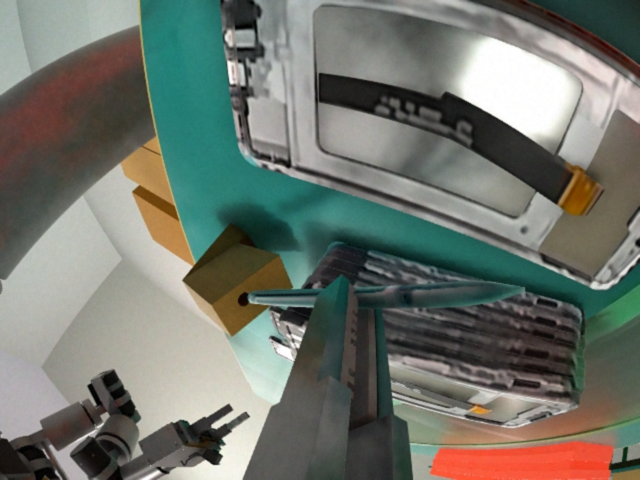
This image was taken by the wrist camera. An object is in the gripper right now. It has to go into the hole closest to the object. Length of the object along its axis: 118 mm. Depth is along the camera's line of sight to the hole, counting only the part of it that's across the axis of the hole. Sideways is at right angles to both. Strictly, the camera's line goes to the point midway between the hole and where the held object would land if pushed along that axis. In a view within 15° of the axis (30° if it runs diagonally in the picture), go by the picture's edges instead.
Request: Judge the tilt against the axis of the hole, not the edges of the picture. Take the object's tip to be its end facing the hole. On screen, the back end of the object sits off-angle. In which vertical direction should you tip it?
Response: Down
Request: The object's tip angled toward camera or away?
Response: away
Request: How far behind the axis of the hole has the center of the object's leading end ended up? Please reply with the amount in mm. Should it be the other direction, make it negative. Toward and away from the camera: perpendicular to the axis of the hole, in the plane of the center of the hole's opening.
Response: -3.8
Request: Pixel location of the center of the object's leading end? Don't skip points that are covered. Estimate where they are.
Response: (251, 296)
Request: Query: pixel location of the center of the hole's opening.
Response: (244, 298)
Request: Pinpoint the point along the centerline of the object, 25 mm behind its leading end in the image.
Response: (280, 297)
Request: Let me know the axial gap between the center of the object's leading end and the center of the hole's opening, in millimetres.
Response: 10.2
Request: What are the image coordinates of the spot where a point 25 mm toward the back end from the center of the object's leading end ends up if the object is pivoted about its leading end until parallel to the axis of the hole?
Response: (281, 312)
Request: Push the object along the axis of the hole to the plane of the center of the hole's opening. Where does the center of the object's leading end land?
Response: (242, 291)
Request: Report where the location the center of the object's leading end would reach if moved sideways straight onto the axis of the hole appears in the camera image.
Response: (254, 304)
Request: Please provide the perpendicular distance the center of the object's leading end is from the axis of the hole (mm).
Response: 4.8
